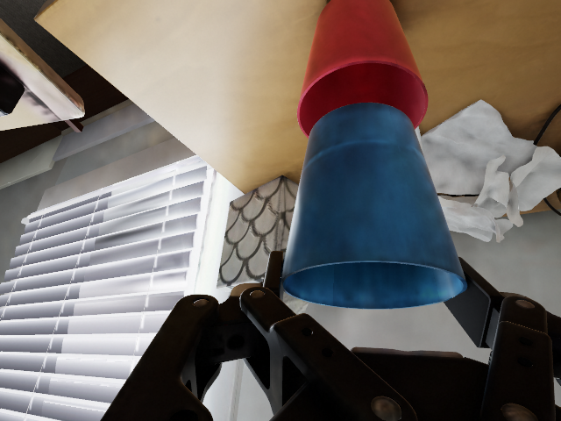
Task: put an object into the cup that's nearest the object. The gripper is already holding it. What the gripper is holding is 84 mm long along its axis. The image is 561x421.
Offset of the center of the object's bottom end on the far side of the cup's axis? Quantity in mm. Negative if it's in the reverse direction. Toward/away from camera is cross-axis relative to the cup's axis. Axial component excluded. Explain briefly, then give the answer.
Leading end at [359, 140], cup at [360, 115]
Gap along the axis ≈ 26.0 mm
Pushed straight in, it lands at [357, 105]
Its miss has a component of 9.6 px toward the camera
Scale that way ≈ 1.21 px/mm
Offset = 9.6 / 1.21 = 7.9 mm
=> -7.9

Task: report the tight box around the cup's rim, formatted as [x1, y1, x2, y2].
[299, 63, 425, 152]

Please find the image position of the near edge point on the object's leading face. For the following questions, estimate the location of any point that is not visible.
[357, 102]

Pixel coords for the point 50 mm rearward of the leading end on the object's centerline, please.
[363, 221]

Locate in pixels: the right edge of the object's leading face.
[414, 134]

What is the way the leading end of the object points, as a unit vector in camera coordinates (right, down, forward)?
[0.07, -0.88, 0.47]

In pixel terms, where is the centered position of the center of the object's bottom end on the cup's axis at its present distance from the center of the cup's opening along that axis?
[361, 149]
